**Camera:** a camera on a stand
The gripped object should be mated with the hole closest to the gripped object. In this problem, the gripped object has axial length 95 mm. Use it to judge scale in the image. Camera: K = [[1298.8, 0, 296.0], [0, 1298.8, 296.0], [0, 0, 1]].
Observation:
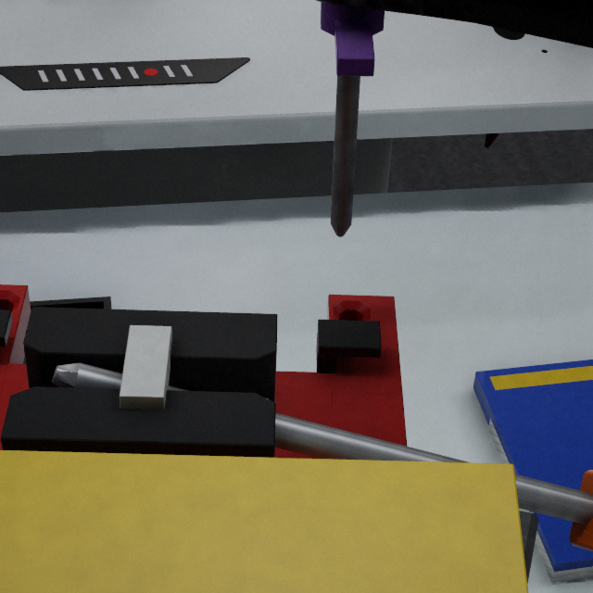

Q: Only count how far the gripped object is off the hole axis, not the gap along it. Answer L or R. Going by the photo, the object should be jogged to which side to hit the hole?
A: R

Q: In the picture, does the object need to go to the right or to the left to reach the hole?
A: It needs to go to the right.

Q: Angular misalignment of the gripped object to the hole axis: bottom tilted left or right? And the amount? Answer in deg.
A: Right, 1 deg

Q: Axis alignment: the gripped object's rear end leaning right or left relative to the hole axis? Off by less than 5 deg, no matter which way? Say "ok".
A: ok

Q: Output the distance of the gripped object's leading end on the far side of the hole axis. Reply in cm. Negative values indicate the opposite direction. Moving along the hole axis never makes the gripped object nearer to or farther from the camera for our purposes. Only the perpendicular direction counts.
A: 0.16

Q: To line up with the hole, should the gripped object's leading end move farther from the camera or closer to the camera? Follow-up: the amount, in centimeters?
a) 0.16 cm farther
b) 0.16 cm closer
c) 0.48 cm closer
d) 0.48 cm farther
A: b

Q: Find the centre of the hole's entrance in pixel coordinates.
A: (351, 312)

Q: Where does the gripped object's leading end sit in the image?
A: (340, 235)

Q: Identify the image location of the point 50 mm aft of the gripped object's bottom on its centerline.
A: (348, 87)

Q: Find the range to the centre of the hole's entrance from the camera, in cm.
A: 39.8 cm

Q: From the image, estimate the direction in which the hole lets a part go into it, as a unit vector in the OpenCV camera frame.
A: [-0.04, 0.76, 0.65]

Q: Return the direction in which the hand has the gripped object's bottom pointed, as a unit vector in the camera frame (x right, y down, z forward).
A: [-0.02, 0.76, 0.65]

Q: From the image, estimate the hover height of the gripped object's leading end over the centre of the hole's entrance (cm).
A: 2.82 cm

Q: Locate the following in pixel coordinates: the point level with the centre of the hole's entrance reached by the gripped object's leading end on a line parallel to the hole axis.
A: (334, 307)
